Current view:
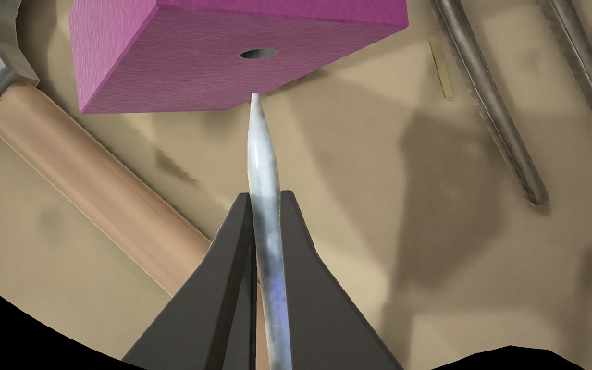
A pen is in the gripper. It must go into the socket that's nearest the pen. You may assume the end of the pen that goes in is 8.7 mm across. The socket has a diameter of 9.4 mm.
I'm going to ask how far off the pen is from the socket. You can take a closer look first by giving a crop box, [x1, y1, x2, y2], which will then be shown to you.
[160, 10, 380, 230]
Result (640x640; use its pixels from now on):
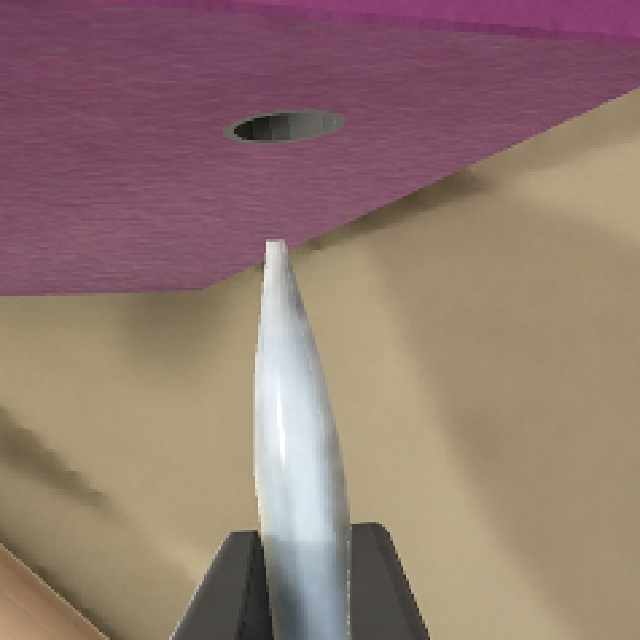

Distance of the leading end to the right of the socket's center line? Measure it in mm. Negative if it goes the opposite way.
-2.0

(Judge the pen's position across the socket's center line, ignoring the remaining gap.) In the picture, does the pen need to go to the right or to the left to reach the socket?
It needs to go to the right.

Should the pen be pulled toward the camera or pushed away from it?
pulled

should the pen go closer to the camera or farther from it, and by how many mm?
closer to the camera, 2.0 mm

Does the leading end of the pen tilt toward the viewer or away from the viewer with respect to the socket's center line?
Toward

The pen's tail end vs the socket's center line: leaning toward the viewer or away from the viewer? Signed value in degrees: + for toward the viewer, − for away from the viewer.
-15.6

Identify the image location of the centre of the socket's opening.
[284, 127]

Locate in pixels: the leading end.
[275, 240]

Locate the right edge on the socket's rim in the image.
[335, 122]

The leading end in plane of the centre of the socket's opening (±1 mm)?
No

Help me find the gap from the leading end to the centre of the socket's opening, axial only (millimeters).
9.9

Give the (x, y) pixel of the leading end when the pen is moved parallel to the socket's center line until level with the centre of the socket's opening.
[263, 135]

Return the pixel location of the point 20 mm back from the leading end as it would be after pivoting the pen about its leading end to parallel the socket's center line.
[299, 453]
